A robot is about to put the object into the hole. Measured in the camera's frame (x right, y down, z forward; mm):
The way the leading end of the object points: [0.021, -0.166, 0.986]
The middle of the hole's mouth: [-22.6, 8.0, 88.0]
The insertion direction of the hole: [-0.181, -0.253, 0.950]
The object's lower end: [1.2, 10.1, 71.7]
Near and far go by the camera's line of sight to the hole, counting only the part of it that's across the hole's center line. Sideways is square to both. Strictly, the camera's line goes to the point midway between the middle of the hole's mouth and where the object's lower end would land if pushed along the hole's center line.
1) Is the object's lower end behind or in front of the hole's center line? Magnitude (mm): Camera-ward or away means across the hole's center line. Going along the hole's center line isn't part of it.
0.0 mm

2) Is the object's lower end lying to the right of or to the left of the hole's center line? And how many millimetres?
20.5 mm right

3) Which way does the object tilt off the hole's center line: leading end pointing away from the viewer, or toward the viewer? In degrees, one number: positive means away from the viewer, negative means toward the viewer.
7

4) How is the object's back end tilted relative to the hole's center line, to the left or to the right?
Left
